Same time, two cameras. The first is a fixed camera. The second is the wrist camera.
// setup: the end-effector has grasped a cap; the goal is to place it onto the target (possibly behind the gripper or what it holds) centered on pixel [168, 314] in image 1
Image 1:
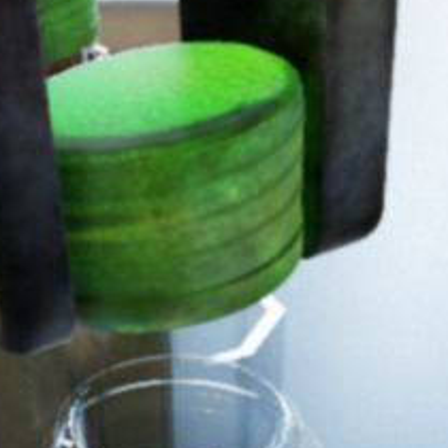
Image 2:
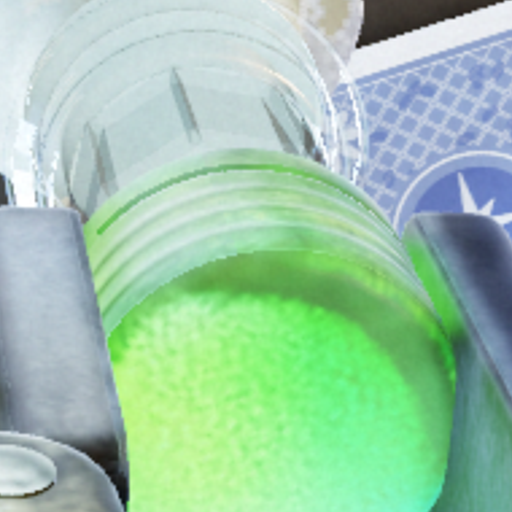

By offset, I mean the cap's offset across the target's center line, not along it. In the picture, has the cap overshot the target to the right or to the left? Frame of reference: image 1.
It has overshot to the left.
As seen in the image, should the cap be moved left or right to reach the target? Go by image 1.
Right
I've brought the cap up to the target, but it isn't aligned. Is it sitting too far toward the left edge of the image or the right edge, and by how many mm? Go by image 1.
The left edge, 1.3 mm
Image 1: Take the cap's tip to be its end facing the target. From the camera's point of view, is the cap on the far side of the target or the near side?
The far side
